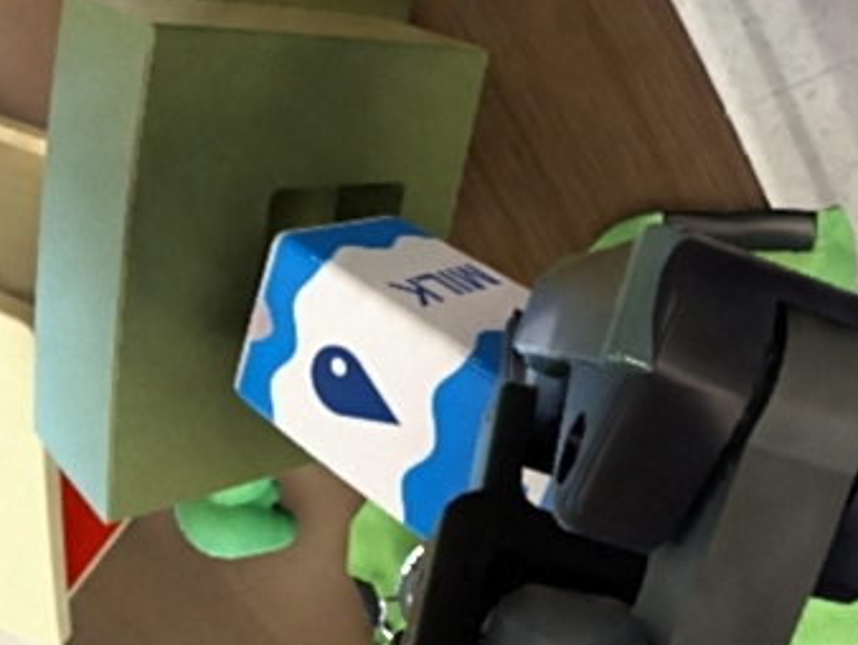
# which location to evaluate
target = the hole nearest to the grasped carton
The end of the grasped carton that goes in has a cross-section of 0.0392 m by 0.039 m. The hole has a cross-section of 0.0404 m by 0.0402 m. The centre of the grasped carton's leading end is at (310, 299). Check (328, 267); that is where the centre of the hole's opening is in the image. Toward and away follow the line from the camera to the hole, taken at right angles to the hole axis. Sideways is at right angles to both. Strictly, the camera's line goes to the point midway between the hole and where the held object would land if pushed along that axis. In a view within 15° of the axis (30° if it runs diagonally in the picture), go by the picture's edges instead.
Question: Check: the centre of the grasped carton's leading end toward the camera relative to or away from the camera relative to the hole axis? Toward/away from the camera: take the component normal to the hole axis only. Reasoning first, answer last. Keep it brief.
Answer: Leading end at (310, 299), hole at (328, 267)
Gap along the axis ≈ 9.4 mm
Pushed straight in, it lands at (284, 282)
Its miss has a component of 29.0 px toward the camera
Scale that way ≈ 3.07 px/mm
Offset = 29.0 / 3.07 = 9.4 mm
So: Toward

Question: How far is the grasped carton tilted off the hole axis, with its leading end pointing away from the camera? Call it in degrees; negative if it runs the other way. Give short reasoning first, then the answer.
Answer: If it were straight, the grasped carton would be seen about 47° from end-on
It's seen about 57° from end-on
Its rear end leans 57 - 47 = 10° away from the camera, so its leading end points toward the camera
So: -10

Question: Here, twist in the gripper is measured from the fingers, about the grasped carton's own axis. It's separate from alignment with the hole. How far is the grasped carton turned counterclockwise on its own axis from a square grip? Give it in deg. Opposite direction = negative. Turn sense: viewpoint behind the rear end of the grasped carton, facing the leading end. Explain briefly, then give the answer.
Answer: Across its leading end, its midline runs from (290, 371) to (332, 221)
Square in the fingers, that would run from (288, 372) to (334, 221)
So it's rolled about 2° counterclockwise
So: 2

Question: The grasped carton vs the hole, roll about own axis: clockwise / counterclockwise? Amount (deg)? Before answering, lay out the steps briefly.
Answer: Across its leading end, its midline runs from (290, 371) to (332, 221)
Matched to the hole, that would run from (292, 371) to (330, 221)
So it's rolled about 2° clockwise
So: Clockwise, 2°

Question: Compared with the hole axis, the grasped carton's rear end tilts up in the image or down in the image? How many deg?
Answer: Down, 1°

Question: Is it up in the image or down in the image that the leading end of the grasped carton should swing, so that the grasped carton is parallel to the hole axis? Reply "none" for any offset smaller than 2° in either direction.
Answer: none
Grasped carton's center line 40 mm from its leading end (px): (454, 395)
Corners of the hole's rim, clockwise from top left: (271, 189), (406, 180), (376, 331), (246, 359)
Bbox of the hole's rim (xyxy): [246, 180, 406, 359]
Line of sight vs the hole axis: 47°
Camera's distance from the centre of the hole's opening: 21.2 cm
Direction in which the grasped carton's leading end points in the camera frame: [-0.78, -0.41, 0.47]
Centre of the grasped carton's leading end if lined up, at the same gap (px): (354, 283)
